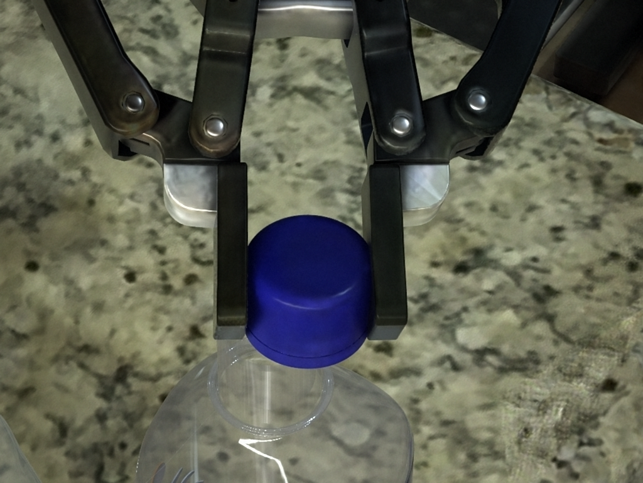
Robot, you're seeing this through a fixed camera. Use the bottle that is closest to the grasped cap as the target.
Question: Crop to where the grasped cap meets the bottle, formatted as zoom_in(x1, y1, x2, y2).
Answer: zoom_in(170, 170, 460, 460)
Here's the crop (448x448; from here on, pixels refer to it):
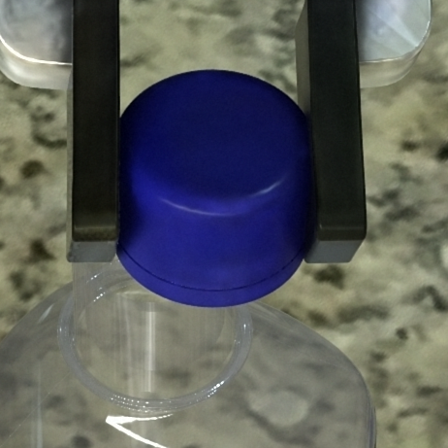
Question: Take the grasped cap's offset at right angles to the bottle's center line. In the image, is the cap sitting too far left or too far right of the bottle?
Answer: Right
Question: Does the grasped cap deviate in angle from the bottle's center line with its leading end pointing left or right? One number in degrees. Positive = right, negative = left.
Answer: -1
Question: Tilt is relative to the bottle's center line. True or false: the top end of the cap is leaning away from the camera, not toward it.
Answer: True
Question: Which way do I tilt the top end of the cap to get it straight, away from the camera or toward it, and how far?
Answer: Toward the camera, 2 degrees
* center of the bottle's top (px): (154, 246)
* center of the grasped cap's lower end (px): (209, 233)
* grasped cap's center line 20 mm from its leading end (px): (214, 143)
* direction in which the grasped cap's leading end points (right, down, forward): [-0.04, 0.68, 0.73]
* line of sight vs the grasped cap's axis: 41°
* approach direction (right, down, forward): [-0.02, 0.66, 0.75]
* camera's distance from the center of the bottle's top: 56.6 cm
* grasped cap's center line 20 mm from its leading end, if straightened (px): (211, 147)
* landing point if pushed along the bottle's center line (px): (209, 247)
